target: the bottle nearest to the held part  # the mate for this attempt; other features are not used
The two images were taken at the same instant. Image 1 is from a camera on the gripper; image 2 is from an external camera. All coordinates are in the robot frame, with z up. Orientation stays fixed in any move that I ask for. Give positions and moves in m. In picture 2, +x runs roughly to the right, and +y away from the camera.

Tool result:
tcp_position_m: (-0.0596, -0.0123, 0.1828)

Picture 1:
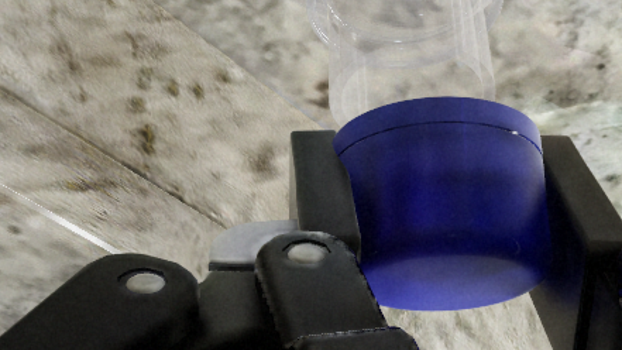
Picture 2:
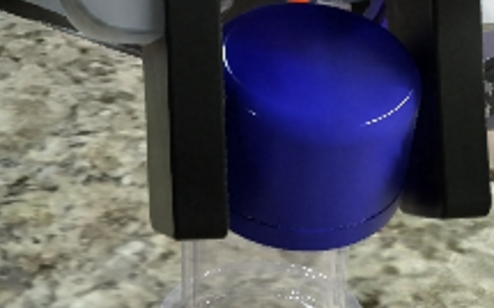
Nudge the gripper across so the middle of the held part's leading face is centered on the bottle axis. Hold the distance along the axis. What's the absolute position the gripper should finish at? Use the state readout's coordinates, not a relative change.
(-0.0634, -0.0098, 0.1828)
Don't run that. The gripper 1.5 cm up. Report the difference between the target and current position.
(0.0000, 0.0000, 0.0150)
